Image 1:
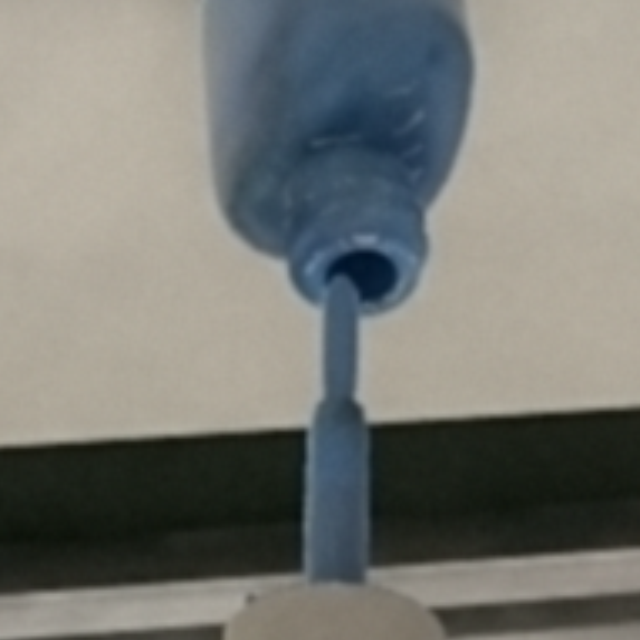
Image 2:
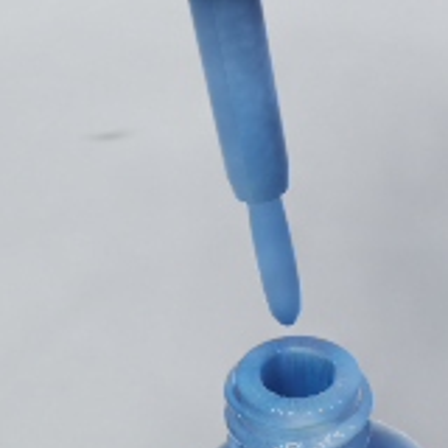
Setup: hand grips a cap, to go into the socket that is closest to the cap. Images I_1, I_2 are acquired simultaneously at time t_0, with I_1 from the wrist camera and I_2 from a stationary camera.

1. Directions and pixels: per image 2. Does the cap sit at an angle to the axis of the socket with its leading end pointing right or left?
Right

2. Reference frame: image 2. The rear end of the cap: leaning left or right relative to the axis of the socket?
Left

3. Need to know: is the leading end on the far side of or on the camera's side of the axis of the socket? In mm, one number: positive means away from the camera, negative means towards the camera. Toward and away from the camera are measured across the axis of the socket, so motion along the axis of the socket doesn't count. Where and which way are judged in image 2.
3.2

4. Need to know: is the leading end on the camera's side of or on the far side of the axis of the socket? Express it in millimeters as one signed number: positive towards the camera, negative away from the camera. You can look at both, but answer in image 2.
-3.2

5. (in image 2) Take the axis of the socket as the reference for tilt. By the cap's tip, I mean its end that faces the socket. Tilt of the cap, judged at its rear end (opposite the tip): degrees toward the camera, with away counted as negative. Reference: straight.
4°

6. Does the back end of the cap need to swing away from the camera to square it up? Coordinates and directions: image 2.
Yes

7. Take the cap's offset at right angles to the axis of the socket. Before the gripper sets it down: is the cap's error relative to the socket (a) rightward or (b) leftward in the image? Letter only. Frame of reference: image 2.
b

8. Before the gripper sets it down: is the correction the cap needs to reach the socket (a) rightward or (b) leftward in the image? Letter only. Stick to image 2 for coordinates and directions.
a
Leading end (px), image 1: [341, 280]
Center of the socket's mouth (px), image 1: [361, 277]
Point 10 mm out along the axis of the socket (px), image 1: [372, 360]
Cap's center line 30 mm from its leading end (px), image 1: [335, 588]
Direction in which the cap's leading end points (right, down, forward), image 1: [-0.01, -0.83, 0.55]
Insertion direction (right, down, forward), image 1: [-0.12, -0.75, 0.65]
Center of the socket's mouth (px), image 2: [297, 371]
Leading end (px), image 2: [288, 320]
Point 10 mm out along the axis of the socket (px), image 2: [296, 271]
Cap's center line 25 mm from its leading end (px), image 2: [234, 53]
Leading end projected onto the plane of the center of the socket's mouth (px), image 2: [288, 348]
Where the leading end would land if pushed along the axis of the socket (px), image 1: [338, 256]

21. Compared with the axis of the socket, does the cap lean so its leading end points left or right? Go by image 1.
Right

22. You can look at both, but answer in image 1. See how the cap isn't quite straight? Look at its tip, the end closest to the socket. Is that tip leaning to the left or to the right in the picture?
Right
